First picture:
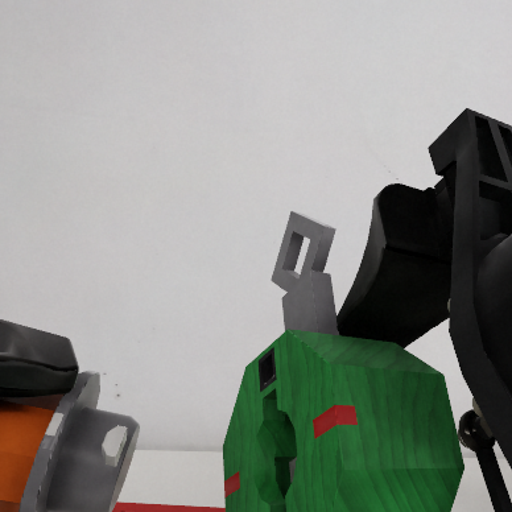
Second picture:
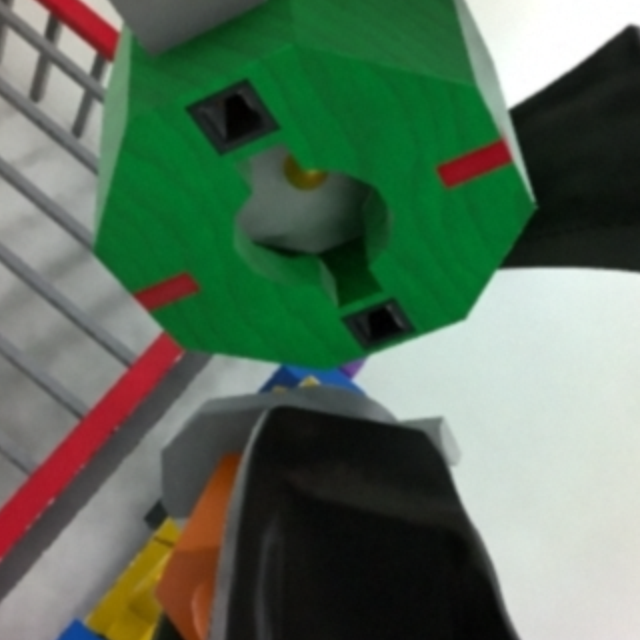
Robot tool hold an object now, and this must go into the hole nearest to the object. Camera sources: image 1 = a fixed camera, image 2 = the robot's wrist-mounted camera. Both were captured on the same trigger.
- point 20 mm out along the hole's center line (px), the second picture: [322, 324]
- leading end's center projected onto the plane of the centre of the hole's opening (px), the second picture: [317, 240]
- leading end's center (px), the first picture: [125, 468]
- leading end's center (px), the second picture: [339, 441]
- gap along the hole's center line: 39.8 mm
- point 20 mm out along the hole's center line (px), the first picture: [205, 457]
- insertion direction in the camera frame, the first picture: [0.77, 0.18, 0.61]
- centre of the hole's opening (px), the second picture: [312, 231]
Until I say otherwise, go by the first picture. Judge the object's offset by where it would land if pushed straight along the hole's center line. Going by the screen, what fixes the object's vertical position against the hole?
Bring it higher
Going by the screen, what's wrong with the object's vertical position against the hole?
It's low
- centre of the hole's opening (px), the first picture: [274, 456]
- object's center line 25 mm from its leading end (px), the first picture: [13, 447]
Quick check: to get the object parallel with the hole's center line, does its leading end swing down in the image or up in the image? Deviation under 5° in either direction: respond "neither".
up
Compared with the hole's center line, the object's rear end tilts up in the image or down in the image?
up
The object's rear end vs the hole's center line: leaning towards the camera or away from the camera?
away
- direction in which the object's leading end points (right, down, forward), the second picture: [0.34, -0.62, 0.71]
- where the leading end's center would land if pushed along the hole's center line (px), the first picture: [274, 465]
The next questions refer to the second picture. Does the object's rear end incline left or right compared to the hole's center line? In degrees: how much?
left, 22°
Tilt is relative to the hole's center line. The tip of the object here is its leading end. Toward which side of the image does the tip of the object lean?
Right
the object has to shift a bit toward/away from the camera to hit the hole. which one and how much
toward, 2.2 mm
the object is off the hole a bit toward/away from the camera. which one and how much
away, 2.2 mm
